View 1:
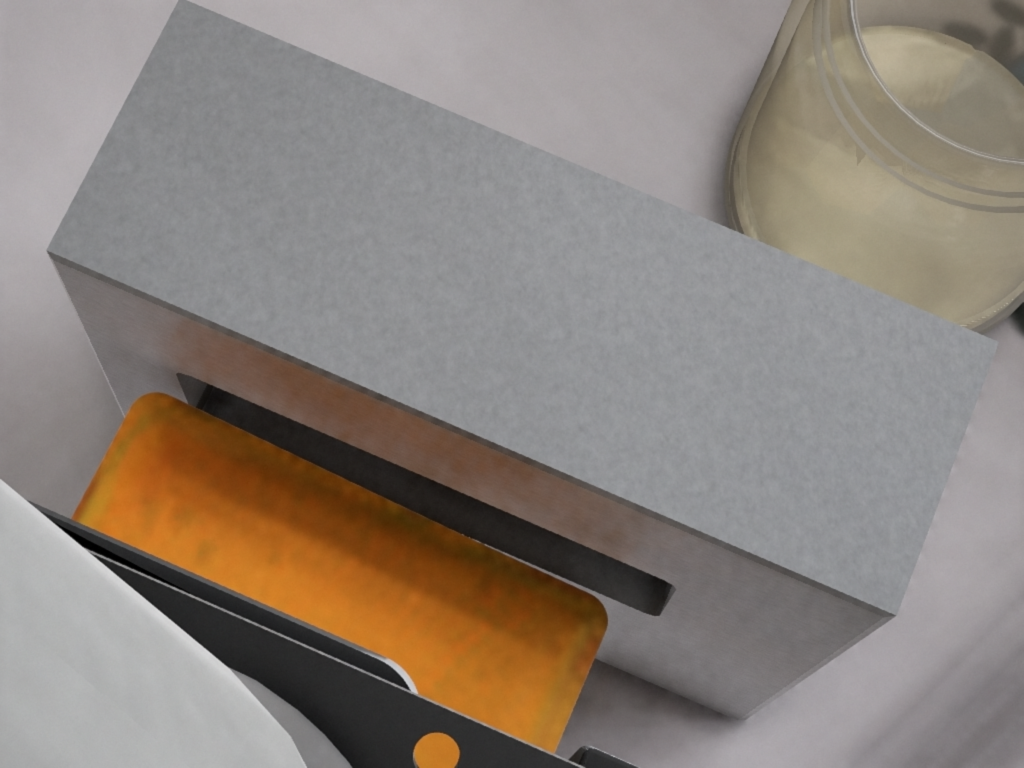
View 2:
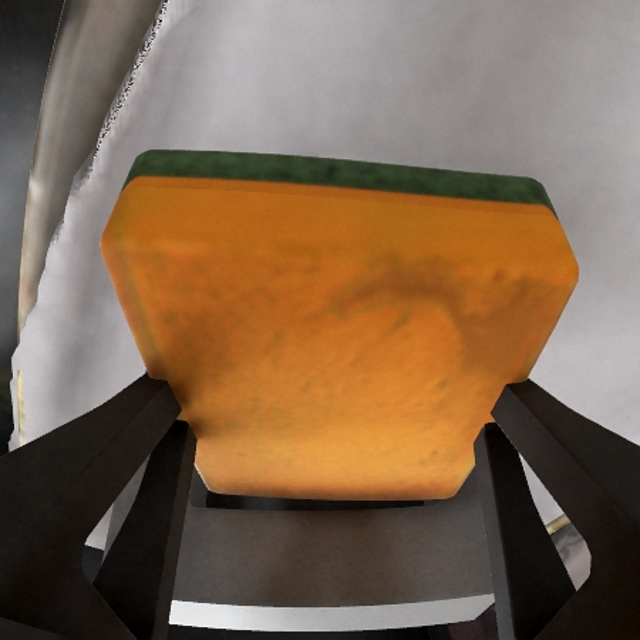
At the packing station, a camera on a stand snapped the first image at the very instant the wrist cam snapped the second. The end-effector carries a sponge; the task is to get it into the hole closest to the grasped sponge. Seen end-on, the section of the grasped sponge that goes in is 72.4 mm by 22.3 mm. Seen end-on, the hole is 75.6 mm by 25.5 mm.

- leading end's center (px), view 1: (375, 513)
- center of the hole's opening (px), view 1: (424, 497)
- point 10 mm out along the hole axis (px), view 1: (395, 561)
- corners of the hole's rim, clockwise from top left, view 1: (174, 368), (681, 587), (657, 618), (191, 416)
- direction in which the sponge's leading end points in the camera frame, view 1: [0.39, -0.83, 0.39]
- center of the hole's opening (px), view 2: (313, 473)
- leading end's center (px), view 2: (331, 468)
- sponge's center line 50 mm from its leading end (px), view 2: (339, 387)
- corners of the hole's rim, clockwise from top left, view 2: (196, 436), (430, 435), (441, 505), (186, 506)
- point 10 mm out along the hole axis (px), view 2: (313, 458)
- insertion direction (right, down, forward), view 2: [-0.01, 0.80, 0.60]
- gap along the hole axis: 5 mm
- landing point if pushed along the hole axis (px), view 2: (331, 475)
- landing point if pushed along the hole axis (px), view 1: (389, 481)

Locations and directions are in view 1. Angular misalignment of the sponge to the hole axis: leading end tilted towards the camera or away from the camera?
away

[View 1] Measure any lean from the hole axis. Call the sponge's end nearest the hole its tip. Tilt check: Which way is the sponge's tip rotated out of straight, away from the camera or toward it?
The tip is rotated 7° away from the camera.

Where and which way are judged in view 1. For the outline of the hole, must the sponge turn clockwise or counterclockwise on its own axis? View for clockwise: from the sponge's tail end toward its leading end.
counterclockwise

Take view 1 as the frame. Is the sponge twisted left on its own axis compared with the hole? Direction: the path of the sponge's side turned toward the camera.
no

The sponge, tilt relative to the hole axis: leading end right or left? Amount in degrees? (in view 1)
right, 1°

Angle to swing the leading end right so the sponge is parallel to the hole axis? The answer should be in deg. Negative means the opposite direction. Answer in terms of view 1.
-1

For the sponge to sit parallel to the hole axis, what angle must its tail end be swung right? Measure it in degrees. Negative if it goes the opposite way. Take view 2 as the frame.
-1
